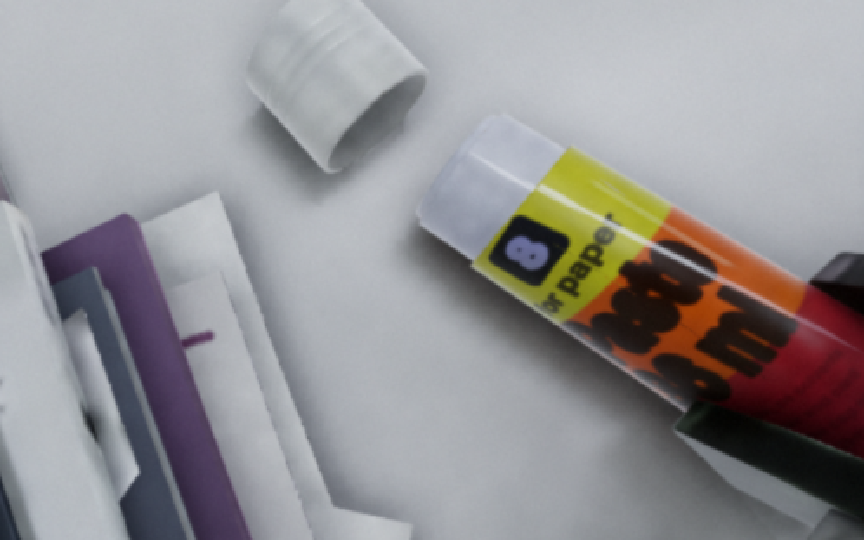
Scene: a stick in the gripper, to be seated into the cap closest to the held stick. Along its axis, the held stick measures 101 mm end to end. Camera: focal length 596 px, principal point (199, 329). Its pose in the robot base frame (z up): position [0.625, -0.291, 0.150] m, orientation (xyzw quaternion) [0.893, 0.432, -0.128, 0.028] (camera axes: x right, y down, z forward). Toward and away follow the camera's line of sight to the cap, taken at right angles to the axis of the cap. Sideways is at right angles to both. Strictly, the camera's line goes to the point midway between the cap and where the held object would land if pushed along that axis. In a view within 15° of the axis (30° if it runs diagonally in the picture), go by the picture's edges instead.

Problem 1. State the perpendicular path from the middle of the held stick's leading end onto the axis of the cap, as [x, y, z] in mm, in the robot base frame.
[0.0, -5.6, -0.4]
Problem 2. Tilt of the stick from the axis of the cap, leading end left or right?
Left
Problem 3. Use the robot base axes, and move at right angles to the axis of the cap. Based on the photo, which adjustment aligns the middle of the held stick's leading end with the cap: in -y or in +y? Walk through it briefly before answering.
Move right ≈ -5.5 mm, along [0.00, 0.96, 0.28]
Move away from the camera ≈ -1.2 mm, along [0.00, 0.28, -0.96]
y: -5.5 × 0.96 + -1.2 × 0.28 = -5.6 mm
=> -y
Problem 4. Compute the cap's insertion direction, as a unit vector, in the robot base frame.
[-1.00, 0.00, 0.00]
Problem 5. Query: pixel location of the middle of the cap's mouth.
(375, 125)
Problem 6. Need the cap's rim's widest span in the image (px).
134 px
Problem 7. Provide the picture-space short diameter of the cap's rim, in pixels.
33 px
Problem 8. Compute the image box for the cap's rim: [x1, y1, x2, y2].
[327, 74, 426, 170]
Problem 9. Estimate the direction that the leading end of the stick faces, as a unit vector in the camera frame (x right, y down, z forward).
[-0.74, -0.62, 0.27]
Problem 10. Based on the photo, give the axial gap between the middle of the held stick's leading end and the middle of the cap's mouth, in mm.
18.0 mm
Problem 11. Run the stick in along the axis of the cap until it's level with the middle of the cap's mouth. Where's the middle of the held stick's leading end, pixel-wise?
(396, 107)
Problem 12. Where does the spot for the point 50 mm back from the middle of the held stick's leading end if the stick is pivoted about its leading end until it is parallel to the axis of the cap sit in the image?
(625, 349)
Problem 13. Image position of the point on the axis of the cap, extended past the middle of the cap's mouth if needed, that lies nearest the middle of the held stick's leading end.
(430, 184)
